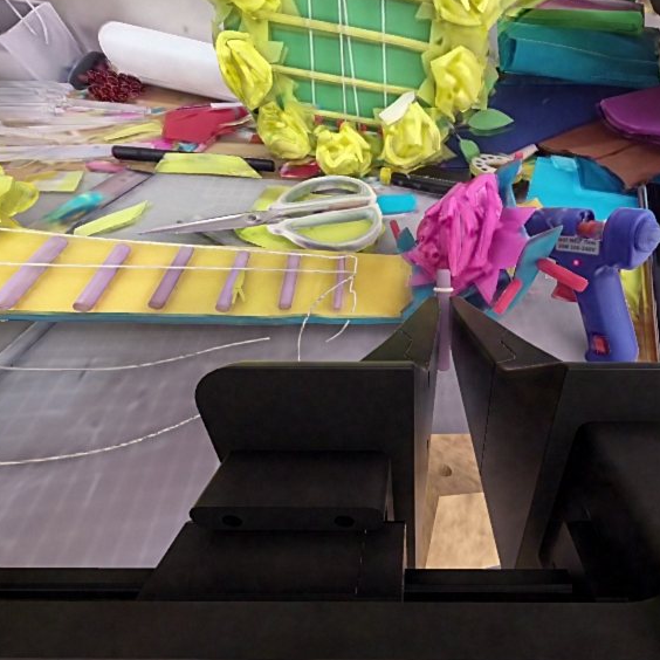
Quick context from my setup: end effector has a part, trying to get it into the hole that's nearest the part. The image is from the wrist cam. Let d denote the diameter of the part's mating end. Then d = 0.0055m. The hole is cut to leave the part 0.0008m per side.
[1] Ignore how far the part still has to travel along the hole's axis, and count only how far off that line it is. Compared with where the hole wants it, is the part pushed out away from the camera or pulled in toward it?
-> Pushed out
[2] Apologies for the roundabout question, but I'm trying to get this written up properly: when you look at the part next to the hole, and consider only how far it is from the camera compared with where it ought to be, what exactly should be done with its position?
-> Move it closer to the camera
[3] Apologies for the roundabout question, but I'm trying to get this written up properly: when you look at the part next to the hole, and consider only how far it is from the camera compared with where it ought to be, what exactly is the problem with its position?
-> It's too far from the camera
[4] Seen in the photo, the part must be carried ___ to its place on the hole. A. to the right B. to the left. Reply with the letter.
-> A
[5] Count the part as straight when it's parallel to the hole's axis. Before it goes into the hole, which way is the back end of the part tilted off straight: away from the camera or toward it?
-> The back end is tilted 5° toward the camera.
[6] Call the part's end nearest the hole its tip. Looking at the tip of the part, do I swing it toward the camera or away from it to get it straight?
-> Toward
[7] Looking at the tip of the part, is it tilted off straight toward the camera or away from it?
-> Away
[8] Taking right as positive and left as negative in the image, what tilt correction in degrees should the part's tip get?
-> -10°
